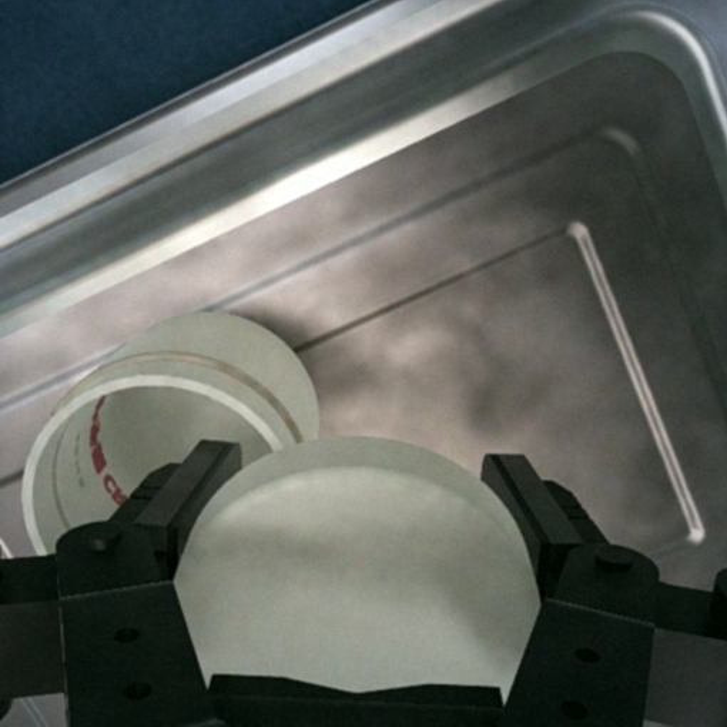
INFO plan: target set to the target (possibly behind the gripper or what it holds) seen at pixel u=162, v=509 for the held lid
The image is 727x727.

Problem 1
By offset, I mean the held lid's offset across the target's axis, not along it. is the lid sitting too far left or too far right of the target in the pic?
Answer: too far right
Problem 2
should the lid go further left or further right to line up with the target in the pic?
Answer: further left
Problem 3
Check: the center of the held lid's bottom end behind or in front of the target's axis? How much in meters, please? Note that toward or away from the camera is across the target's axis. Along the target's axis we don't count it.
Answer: behind, 0.0004 m
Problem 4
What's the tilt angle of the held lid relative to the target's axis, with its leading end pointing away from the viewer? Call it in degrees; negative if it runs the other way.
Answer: -6.4
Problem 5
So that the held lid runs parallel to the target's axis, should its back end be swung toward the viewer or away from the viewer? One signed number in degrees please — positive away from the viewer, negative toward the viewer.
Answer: -6.4
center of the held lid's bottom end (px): [356, 589]
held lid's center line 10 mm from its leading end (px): [354, 634]
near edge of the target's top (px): [191, 378]
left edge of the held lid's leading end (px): [185, 550]
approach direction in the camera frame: [0.00, -0.27, 0.96]
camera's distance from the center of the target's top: 14.0 cm
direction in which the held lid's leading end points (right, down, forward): [0.02, -0.38, 0.93]
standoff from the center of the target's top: 0.0096 m
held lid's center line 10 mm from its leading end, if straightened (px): [355, 627]
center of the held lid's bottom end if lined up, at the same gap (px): [147, 537]
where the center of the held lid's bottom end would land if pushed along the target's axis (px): [356, 558]
